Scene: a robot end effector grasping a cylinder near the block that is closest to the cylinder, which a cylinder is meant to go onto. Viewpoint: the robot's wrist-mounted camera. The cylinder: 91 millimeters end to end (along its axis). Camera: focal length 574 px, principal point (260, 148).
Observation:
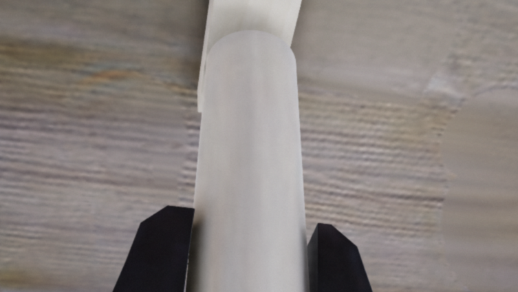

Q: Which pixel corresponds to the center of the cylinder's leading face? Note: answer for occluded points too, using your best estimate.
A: (251, 65)
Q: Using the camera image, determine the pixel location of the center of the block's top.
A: (248, 49)
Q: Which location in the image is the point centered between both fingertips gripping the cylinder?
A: (247, 239)
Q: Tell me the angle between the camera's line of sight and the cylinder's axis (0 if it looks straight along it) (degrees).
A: 41
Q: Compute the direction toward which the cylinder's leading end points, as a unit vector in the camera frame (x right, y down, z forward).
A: [0.00, -0.76, 0.65]
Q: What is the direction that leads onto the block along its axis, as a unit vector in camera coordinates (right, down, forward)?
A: [-0.10, -0.66, 0.75]
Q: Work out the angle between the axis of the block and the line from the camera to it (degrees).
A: 32
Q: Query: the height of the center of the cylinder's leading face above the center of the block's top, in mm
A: 14.6
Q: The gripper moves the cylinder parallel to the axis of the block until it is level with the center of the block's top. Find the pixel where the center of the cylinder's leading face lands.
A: (247, 43)
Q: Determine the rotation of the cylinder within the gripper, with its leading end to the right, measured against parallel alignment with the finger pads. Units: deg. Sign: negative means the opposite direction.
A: -1
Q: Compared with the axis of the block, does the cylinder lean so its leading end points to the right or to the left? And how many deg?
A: 7 degrees right
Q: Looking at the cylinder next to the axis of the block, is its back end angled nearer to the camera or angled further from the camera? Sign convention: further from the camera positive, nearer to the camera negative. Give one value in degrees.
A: 8
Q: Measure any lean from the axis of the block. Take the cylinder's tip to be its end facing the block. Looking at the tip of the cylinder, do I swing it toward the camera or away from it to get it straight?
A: Away
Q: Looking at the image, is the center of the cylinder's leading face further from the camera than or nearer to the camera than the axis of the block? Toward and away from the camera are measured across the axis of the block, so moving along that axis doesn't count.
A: nearer
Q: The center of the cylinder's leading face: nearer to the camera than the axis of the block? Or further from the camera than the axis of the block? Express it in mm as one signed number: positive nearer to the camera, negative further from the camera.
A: 2.6
